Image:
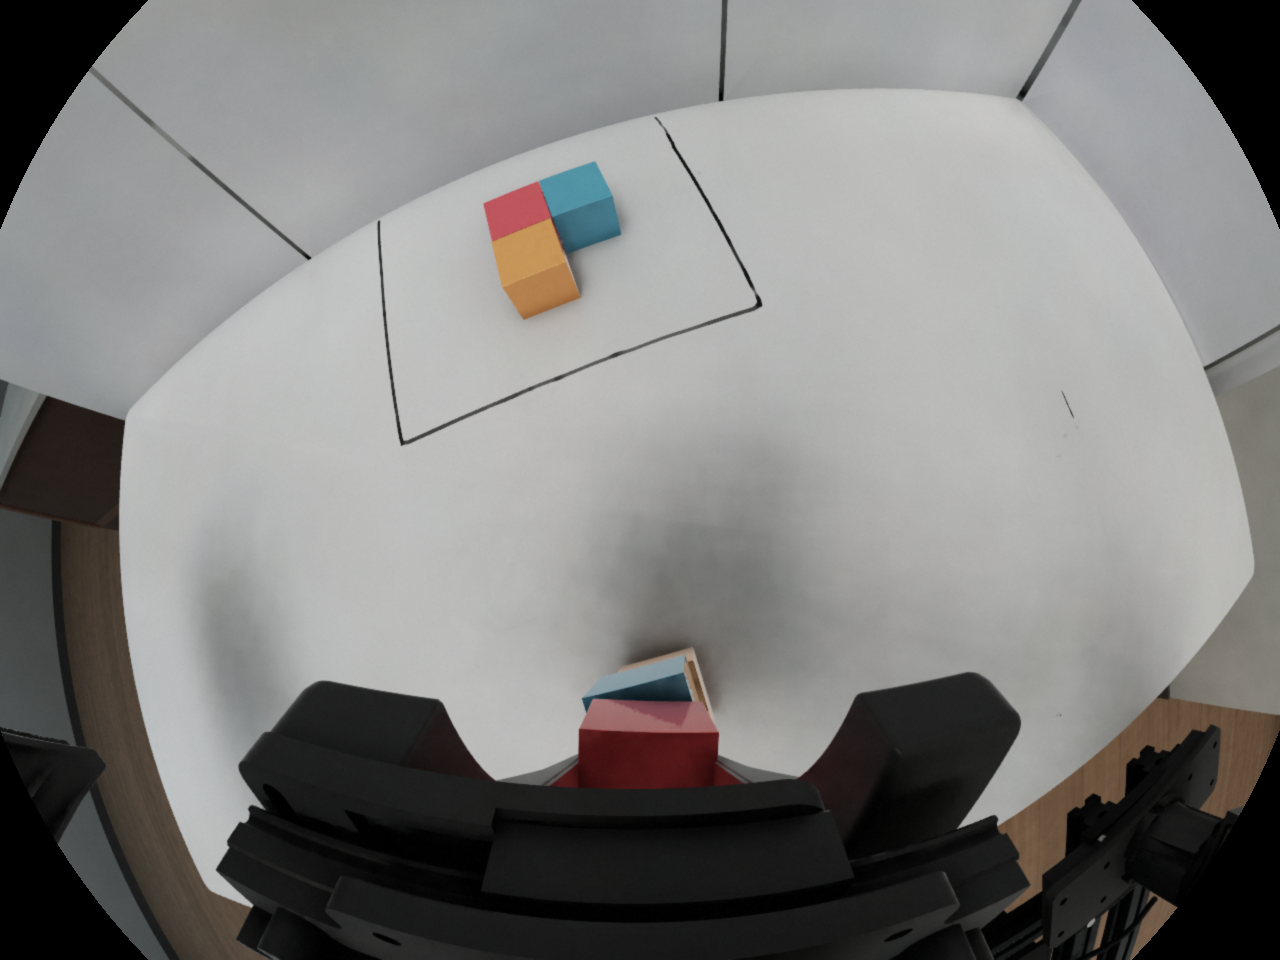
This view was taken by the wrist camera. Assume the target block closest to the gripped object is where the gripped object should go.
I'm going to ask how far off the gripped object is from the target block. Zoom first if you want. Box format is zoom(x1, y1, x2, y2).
zoom(540, 640, 770, 870)
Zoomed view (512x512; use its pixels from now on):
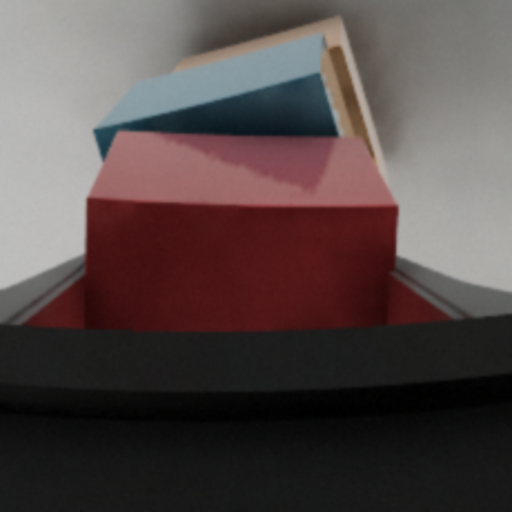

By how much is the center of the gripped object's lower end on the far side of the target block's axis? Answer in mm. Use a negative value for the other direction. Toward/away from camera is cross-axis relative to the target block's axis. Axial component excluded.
5

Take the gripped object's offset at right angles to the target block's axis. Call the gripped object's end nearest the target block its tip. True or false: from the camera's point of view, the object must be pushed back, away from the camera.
False

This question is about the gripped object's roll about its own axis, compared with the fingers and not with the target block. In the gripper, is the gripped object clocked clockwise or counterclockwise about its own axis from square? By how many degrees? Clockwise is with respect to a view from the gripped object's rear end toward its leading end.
clockwise, 2 degrees

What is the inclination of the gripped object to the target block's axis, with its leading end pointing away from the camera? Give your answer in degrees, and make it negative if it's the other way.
3

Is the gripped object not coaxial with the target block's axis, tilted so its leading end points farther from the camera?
yes

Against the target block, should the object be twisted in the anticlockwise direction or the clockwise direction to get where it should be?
anticlockwise

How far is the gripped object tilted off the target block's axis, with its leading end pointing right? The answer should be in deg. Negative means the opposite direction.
-5

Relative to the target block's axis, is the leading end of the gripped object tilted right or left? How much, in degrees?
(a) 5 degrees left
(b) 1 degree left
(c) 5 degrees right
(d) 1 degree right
a

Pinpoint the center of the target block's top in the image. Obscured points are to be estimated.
[238, 209]

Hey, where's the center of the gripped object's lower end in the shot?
[235, 246]

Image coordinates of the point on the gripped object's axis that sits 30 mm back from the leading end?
[237, 314]

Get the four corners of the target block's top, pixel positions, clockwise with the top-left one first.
[90, 129], [320, 70], [385, 281], [159, 333]

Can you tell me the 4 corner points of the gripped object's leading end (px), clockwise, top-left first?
[117, 129], [361, 136], [349, 351], [113, 345]

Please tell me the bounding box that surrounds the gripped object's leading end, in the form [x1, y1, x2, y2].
[113, 129, 361, 351]

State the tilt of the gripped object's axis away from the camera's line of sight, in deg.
20 degrees

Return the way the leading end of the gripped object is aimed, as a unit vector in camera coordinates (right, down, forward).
[0.01, 0.23, 0.97]

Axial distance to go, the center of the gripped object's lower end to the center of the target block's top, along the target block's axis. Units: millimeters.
4 mm

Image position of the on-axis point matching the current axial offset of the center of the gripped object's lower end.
[235, 217]

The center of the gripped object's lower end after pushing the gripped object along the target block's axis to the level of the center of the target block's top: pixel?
[238, 238]

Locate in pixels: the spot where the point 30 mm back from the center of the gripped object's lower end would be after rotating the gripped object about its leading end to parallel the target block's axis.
[215, 321]
